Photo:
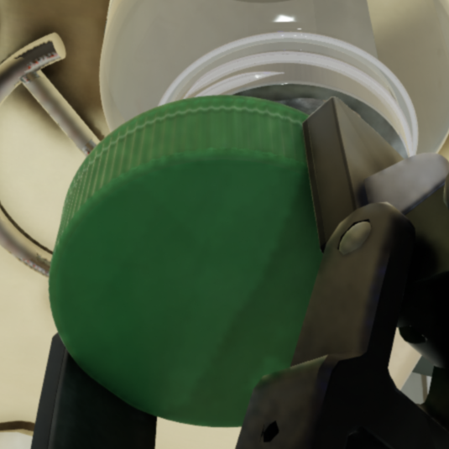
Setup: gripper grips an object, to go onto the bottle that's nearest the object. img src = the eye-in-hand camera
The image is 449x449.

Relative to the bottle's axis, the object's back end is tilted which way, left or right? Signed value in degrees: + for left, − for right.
-1

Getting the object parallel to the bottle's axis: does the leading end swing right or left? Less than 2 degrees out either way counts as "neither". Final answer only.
neither

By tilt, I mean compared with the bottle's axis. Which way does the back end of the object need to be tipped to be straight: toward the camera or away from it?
The back end needs to be tipped away from the camera.

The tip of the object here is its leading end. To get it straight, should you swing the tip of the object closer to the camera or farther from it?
closer

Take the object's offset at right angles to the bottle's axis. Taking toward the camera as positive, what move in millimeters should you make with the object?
-2 mm

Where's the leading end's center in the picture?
[222, 239]

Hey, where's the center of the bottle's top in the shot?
[284, 186]

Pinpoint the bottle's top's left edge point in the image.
[159, 189]

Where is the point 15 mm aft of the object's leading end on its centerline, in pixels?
[222, 289]

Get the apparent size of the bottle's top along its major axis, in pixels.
254 px

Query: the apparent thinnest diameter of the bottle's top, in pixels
192 px

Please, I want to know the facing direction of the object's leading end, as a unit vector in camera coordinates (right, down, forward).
[0.05, -0.54, 0.84]

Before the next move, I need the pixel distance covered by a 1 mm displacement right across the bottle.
5.2

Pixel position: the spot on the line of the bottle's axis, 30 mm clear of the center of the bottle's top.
[291, 298]

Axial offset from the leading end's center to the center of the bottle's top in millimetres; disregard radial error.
17 mm

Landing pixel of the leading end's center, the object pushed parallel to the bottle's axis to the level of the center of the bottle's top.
[223, 178]

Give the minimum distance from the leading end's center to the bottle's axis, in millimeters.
12 mm
